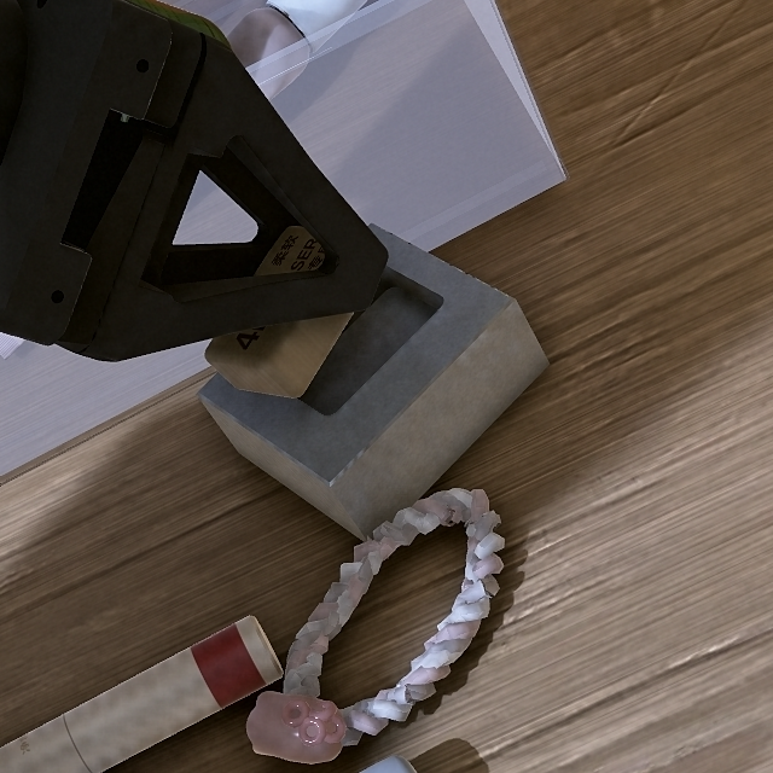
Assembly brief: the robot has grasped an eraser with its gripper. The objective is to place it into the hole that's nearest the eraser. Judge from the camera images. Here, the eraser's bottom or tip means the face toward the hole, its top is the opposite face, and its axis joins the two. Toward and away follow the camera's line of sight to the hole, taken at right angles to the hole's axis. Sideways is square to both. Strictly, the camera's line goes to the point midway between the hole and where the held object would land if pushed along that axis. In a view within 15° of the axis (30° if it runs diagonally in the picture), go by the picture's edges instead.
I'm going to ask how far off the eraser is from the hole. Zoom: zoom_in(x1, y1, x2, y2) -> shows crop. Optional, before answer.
zoom_in(160, 160, 620, 620)
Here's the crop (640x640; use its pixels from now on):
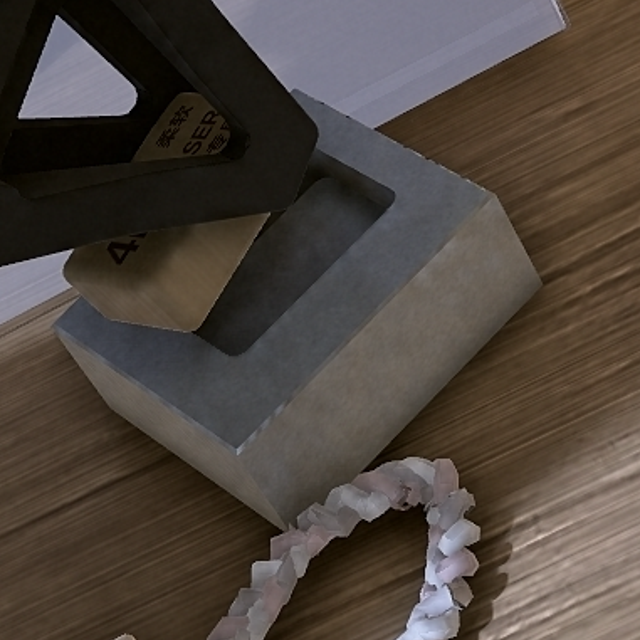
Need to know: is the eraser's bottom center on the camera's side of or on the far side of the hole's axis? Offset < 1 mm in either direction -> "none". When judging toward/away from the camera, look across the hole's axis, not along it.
camera's side
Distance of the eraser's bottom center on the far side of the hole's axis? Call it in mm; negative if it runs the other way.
-2
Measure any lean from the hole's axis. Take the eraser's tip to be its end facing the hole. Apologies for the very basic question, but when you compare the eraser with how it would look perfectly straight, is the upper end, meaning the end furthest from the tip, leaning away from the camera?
Yes
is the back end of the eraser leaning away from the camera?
yes
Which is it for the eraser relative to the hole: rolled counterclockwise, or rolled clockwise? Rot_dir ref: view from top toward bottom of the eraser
counterclockwise
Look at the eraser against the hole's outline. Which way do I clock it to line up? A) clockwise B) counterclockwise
A
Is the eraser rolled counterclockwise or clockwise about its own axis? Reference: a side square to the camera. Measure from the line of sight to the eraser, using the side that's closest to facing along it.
counterclockwise
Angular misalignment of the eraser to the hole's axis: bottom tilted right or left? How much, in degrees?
right, 11°
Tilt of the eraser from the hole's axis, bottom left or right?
right
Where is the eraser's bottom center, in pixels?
[210, 234]
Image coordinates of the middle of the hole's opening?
[271, 248]
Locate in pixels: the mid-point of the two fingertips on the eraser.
[259, 150]
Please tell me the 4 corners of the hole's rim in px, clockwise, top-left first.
[144, 301], [305, 142], [401, 195], [235, 360]
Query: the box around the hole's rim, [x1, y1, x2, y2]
[144, 142, 401, 360]
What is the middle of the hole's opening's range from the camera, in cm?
47.3 cm
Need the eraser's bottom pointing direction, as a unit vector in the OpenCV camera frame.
[0.58, 0.58, 0.58]
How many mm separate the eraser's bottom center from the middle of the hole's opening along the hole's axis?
12 mm
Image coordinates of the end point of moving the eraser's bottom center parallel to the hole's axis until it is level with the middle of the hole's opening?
[240, 280]
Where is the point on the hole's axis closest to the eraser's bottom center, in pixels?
[243, 202]
